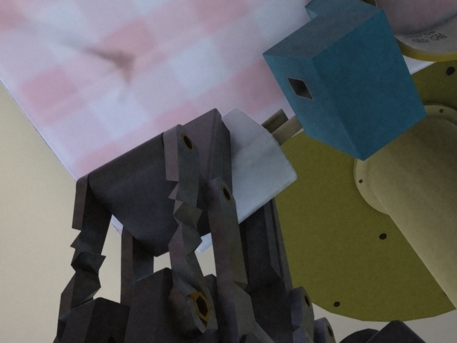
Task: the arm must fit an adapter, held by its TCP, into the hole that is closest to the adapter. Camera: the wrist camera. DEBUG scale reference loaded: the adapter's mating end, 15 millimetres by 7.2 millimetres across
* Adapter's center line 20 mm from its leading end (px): [255, 145]

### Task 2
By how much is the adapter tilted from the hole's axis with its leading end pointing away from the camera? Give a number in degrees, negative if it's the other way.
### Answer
-2
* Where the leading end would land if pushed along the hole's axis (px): [311, 104]

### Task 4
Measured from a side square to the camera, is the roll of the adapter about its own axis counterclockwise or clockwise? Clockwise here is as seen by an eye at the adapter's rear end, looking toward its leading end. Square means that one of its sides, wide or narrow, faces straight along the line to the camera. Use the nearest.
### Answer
Clockwise
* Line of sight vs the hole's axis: 73 deg
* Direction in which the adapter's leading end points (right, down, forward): [0.80, -0.60, 0.04]

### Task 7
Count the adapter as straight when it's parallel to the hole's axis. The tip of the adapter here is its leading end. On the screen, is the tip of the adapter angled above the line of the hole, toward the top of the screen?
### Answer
Yes

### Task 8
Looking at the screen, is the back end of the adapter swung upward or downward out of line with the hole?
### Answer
downward
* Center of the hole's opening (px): [299, 88]
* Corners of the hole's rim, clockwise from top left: [286, 77], [303, 80], [313, 99], [296, 95]
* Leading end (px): [292, 117]

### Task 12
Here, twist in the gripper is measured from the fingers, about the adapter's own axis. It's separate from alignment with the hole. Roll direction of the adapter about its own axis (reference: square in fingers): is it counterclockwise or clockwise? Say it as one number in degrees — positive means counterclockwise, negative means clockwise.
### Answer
+3
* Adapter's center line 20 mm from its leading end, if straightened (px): [254, 143]
